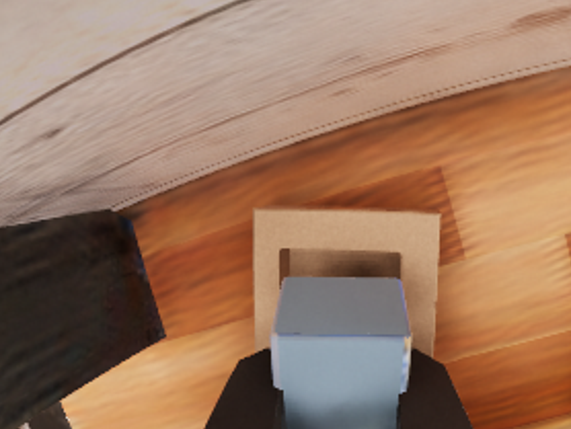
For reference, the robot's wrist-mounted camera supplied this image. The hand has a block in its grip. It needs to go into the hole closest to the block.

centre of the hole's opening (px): (338, 310)
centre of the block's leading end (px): (341, 327)
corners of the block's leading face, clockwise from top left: (283, 275), (401, 276), (395, 374), (287, 373)
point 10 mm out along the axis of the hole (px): (332, 318)
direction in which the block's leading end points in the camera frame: [-0.05, -0.50, 0.87]
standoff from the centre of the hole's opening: 15.0 mm
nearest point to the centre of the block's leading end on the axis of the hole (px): (329, 323)
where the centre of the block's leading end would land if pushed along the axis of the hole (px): (349, 313)
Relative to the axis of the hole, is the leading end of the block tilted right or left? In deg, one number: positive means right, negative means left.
-8
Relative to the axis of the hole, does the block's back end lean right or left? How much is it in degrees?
8 degrees right
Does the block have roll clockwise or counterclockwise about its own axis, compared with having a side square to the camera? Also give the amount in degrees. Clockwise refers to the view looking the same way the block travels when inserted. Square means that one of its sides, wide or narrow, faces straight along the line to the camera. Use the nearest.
0 degrees
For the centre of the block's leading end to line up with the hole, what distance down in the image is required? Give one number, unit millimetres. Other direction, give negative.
-1.0
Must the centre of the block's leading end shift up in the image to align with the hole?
yes
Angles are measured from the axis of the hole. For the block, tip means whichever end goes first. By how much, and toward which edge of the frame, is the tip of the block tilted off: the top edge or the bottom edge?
15° toward the top edge
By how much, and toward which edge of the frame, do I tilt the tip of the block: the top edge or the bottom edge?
15° toward the bottom edge
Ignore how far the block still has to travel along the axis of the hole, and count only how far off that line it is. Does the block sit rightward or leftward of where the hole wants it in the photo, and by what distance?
Rightward, 3.2 mm
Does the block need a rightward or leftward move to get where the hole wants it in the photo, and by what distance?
Leftward, 3.2 mm
